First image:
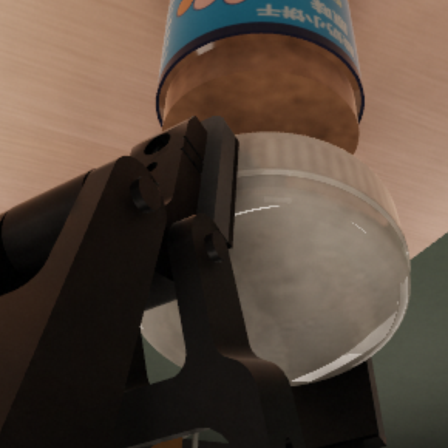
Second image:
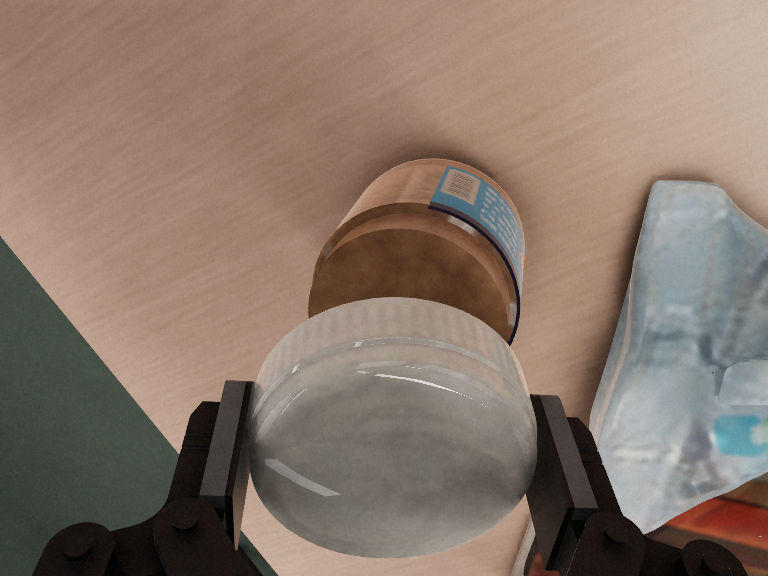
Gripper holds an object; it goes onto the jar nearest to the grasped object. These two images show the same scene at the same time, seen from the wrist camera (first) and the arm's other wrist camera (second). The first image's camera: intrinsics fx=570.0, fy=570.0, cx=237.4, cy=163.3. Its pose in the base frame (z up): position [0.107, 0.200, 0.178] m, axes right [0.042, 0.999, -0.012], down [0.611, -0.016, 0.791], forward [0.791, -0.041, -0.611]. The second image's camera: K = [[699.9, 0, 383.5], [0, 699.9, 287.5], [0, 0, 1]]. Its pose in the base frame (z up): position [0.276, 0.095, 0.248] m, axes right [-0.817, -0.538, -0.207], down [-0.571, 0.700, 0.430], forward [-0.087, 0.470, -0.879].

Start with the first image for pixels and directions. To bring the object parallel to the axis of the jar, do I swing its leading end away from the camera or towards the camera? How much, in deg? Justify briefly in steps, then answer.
If it were straight, the object would be seen about 60° from end-on
It's seen about 44° from end-on
Its rear end leans 60 - 44 = 16° towards the camera, so its leading end points away from the camera
=> towards, 16°

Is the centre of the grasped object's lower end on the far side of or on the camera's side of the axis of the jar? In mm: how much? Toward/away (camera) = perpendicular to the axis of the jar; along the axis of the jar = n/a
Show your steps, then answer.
The first image: leading end at (265, 240), jar at (259, 143)
The second image: leading end at (390, 404), jar at (405, 323)
Let g be the gap along the axis, d the offset away from the first image's camera, and s the offset to the right in the first image
s ≈ 1.2 mm
In the first image it looks 26.1 mm out along the axis: 0.77 g + 0.64 d = 26.1
In the second image it looks 3.9 mm across the axis (right is positive): -0.96 d - 0.27 s = 3.9
Solving: g = 37.6 mm, d = -4.4 mm
=> camera's side, 4.4 mm
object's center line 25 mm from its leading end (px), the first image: (267, 314)
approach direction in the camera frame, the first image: [0.01, -0.79, 0.61]
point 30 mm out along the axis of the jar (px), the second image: (385, 376)
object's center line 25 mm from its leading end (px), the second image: (394, 482)
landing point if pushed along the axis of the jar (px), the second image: (414, 334)
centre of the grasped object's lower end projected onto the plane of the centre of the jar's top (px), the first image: (263, 134)

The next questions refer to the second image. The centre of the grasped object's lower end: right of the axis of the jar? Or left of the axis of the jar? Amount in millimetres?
right, 3.9 mm

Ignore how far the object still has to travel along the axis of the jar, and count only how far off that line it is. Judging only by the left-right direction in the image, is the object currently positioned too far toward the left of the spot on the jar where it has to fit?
No
